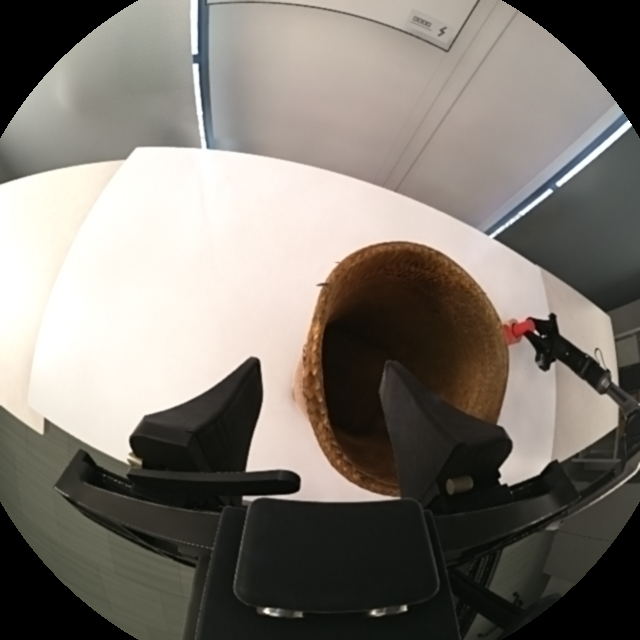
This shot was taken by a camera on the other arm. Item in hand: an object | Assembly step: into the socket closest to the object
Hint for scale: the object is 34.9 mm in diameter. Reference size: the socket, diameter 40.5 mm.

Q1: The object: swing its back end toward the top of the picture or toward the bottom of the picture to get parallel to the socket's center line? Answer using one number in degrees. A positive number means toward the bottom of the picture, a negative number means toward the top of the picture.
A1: -1
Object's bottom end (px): (517, 330)
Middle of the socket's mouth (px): (515, 330)
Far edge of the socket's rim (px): (519, 329)
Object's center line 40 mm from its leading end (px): (528, 326)
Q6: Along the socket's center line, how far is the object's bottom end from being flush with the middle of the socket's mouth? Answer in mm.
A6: Can't tell exactly from this far: probably 0 to 63 mm. A closer look would settle it.
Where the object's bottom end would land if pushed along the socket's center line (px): (516, 331)
